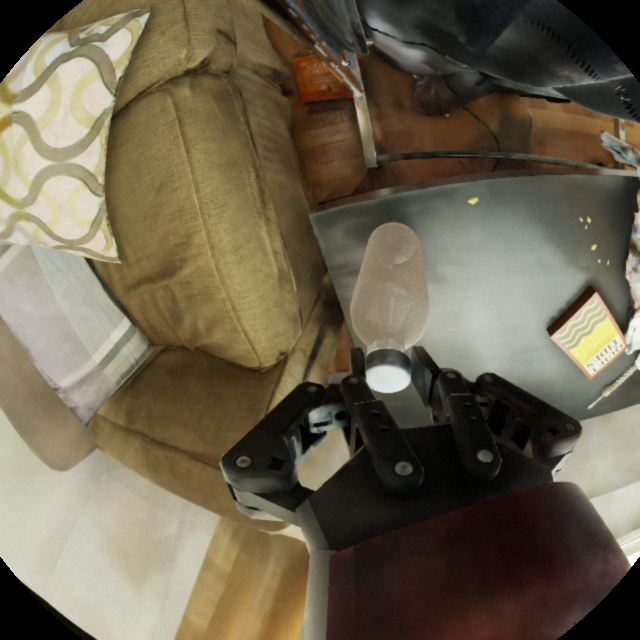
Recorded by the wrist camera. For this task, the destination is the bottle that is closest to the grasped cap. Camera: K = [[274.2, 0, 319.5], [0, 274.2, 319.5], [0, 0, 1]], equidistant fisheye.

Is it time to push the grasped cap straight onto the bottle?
Not yet. Swing the grasped cap's tail end 4.9° nearer to the camera, pivoting on its leading end. Move the grasped cap 1.9 mm to the left. Then slide it straight on.
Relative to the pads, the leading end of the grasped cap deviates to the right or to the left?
right
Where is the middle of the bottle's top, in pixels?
(384, 361)
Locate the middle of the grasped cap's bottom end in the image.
(387, 363)
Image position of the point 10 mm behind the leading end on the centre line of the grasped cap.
(386, 376)
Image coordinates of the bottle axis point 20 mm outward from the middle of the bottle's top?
(382, 385)
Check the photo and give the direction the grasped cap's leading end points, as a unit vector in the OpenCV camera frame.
[0.24, -0.67, 0.71]
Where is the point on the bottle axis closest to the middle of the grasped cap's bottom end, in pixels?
(384, 363)
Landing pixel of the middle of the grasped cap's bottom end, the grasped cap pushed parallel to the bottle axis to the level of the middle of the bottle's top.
(387, 361)
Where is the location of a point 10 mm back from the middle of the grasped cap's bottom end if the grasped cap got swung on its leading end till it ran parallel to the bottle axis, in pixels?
(386, 375)
